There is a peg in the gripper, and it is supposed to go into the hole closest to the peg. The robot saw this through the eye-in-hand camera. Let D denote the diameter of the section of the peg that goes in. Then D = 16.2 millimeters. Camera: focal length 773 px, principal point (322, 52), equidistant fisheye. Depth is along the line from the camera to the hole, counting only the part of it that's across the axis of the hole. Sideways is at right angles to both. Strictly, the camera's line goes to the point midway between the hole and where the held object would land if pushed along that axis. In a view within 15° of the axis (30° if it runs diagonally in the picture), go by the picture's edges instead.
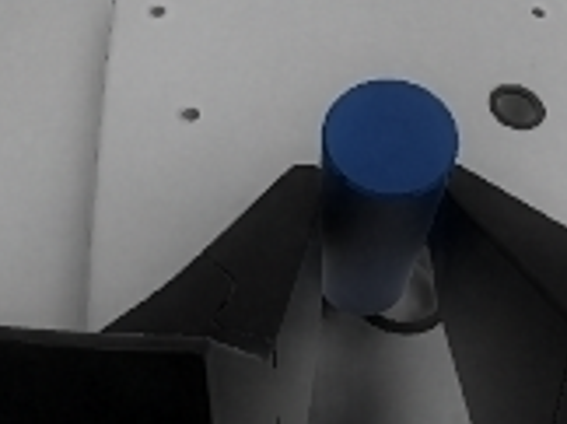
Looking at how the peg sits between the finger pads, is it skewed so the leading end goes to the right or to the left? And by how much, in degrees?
0 deg
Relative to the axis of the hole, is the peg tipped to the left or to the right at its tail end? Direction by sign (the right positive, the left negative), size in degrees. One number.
-1
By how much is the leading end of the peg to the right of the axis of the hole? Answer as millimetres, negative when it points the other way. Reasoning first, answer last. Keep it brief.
Leading end at (362, 272), hole at (402, 277)
Gap along the axis ≈ 2.5 mm
Pushed straight in, it lands at (360, 278)
Its miss has a component of 38.6 px to the left
Scale that way ≈ 5.65 px/mm
Offset = 38.6 / 5.65 = 6.8 mm
So: -6.8
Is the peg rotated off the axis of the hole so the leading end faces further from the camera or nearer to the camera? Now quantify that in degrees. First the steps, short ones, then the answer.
If it were straight, the peg would be seen about 28° from end-on
It's seen about 19° from end-on
Its tail end leans 28 - 19 = 9° nearer to the camera, so its leading end points further from the camera
So: 9 deg further
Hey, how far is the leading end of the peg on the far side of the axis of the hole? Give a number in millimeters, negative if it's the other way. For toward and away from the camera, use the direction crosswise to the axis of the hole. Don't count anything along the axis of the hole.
-2.9
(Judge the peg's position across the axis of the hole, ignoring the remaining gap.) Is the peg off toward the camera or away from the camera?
toward the camera
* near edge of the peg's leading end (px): (346, 314)
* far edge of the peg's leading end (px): (377, 231)
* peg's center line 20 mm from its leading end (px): (371, 229)
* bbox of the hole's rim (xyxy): [354, 236, 449, 321]
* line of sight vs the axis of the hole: 28 deg
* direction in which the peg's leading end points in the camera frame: [-0.02, 0.57, 0.82]
